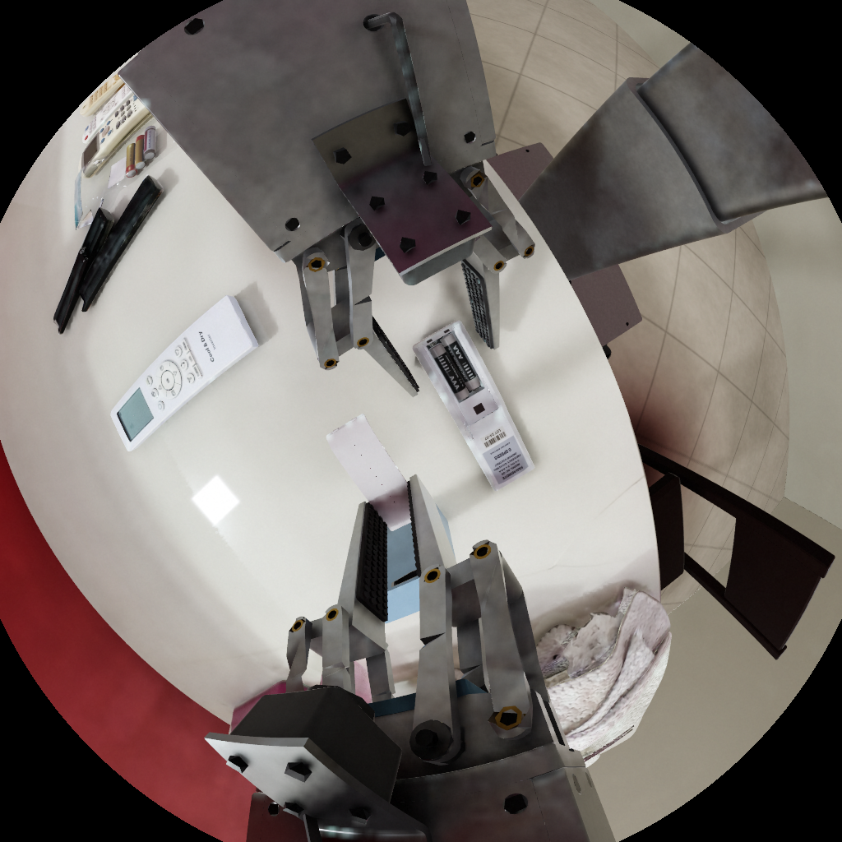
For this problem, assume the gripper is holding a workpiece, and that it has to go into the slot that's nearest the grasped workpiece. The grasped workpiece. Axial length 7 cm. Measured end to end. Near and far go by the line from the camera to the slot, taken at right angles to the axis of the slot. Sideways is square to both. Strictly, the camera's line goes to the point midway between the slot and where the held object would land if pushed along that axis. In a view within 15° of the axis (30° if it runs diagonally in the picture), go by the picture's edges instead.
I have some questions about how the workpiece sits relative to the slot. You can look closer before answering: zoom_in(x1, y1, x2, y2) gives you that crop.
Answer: zoom_in(270, 370, 550, 650)
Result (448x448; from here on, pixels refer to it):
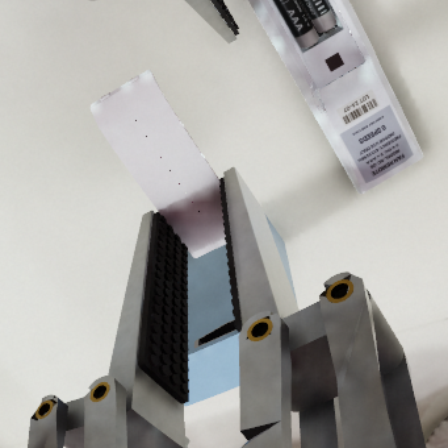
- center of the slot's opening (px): [228, 327]
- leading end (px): [223, 243]
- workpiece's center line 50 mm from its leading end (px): [149, 136]
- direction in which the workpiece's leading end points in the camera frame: [0.50, 0.83, 0.24]
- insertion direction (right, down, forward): [0.51, 0.83, 0.22]
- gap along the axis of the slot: 30.1 mm
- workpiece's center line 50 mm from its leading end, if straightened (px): [147, 136]
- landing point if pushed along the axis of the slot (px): [263, 296]
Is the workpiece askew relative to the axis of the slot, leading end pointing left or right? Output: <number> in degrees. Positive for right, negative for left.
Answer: -1
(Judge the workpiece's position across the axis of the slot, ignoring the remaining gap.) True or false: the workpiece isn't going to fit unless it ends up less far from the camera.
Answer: True
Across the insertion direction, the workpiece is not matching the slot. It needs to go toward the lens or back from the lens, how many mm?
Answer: Toward the lens, 2.6 mm.
